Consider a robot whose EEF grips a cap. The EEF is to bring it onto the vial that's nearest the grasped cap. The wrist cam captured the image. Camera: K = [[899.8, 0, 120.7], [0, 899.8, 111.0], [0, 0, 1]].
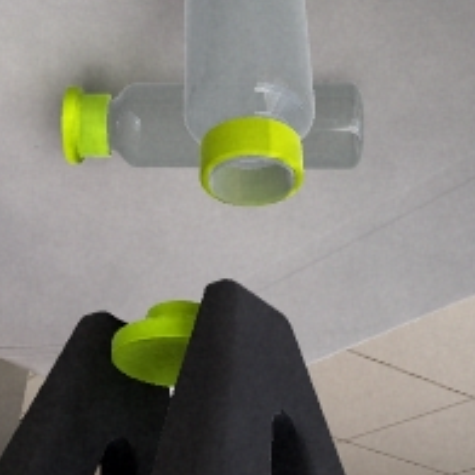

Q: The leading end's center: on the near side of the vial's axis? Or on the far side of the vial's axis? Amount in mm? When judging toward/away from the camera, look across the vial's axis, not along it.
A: Far side, 2.3 mm

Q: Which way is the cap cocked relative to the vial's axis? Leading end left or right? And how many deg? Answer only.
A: Right, 1°
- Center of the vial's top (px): x=251, y=181
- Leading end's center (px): x=184, y=315
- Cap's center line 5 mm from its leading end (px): x=183, y=353
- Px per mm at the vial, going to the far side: 3.9
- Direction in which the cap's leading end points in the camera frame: [0.08, -0.81, 0.59]
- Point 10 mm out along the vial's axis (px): x=253, y=245
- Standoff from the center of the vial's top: 18.9 mm
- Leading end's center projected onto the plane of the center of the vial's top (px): x=186, y=189
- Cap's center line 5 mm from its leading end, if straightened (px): x=183, y=352
